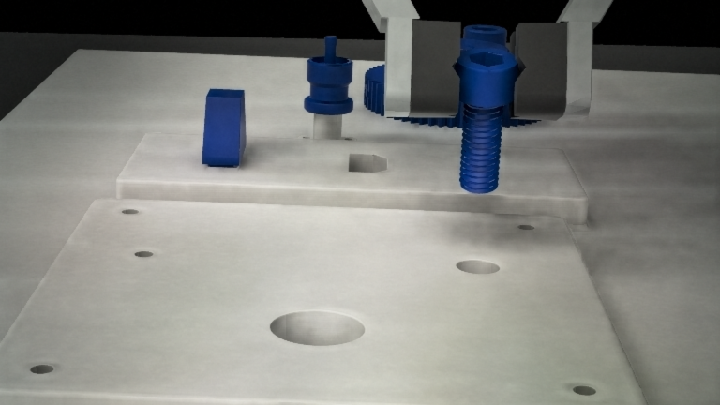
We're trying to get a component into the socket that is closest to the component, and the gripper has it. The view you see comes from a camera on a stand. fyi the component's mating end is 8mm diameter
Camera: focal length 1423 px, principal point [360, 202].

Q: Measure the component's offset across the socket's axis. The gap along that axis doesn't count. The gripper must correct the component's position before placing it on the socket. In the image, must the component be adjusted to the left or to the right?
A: To the right

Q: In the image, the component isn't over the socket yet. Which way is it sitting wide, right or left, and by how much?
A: Left, 1 mm

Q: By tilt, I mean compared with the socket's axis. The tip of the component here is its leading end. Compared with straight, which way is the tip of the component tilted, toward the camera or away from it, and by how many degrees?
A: Away from the camera, 11°

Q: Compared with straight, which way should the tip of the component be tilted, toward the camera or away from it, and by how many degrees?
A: Toward the camera, 11°

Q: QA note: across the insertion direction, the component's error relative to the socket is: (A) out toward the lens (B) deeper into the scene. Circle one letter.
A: B

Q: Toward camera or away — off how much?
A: 5 mm away from the camera.

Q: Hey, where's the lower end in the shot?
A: [478, 184]

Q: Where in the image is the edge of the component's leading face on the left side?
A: [458, 183]

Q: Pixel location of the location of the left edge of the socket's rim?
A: [456, 264]

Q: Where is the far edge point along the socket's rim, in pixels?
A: [478, 259]

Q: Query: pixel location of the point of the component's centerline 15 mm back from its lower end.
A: [482, 119]

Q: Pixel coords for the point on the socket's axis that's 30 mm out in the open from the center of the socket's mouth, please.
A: [487, 126]

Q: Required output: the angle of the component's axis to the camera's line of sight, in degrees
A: 63°

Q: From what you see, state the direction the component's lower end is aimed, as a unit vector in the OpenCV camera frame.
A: [-0.02, 0.88, 0.47]

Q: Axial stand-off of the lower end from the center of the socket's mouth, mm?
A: 16 mm

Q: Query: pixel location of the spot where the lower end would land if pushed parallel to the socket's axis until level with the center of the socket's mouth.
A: [473, 258]

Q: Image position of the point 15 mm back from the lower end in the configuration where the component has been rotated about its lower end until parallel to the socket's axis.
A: [483, 114]
